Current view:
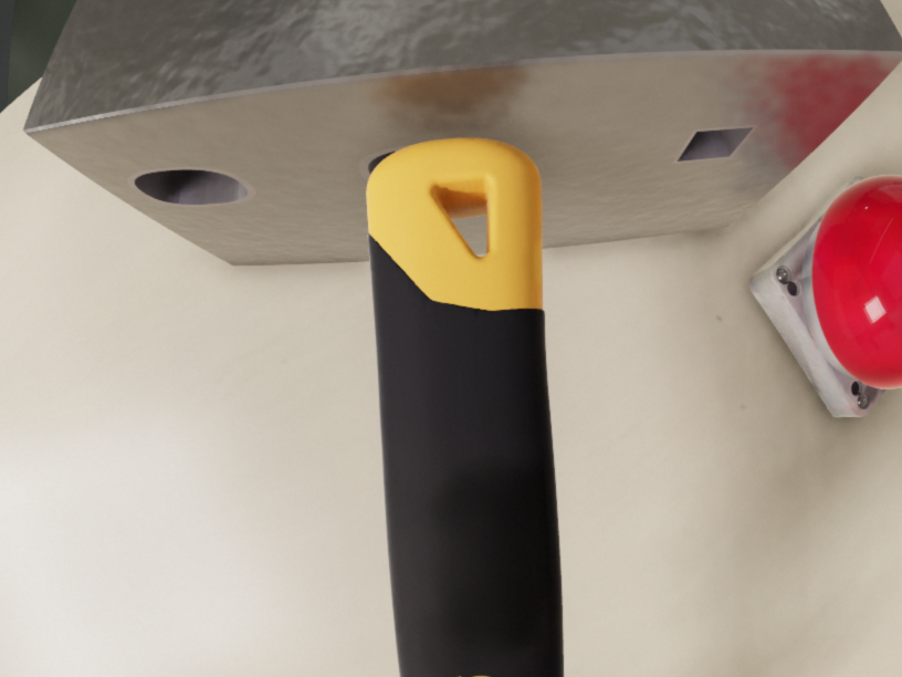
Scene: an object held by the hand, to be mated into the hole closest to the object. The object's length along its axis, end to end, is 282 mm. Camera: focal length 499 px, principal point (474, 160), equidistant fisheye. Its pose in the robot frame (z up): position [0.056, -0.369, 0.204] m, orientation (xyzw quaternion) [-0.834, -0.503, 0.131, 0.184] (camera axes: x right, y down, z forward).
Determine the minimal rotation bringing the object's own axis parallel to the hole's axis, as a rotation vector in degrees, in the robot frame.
[0, -1, 0]
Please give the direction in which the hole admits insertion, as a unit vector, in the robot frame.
[-0.92, 0.40, 0.00]
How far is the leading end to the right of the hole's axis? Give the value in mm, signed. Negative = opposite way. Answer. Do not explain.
2.8
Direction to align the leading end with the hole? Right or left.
Left
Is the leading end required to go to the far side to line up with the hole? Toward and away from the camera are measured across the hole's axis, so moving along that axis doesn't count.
Yes
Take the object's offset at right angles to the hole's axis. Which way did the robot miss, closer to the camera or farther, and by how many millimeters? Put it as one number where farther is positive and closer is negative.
-20.8 mm
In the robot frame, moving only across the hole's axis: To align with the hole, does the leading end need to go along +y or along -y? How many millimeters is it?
-y, 3.8 mm
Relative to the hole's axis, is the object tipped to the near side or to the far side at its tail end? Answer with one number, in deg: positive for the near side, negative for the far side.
-0.6
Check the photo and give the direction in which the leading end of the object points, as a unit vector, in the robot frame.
[-0.92, 0.39, 0.01]
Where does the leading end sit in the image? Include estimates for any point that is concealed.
(451, 154)
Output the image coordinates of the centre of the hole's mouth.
(440, 168)
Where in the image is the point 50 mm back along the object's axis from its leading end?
(467, 397)
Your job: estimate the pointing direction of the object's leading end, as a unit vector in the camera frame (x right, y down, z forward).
[-0.07, -0.90, 0.43]
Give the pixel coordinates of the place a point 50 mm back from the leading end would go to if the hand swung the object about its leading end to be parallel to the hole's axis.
(465, 397)
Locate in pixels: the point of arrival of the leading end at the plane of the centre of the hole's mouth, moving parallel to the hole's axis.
(450, 127)
